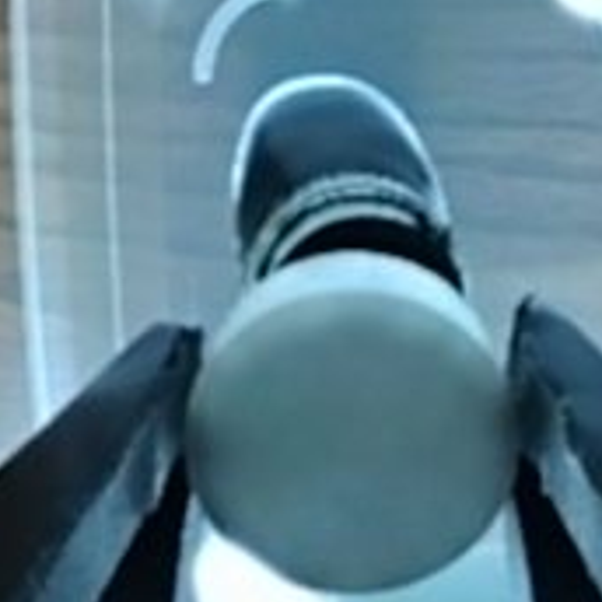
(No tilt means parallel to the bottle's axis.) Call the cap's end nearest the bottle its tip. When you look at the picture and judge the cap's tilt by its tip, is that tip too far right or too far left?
The tip is too far right.
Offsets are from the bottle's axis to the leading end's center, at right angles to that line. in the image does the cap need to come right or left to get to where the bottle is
right
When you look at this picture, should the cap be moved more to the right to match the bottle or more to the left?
right
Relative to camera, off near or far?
Far
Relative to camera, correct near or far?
Near
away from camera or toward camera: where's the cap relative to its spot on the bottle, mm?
away from camera, 2.1 mm
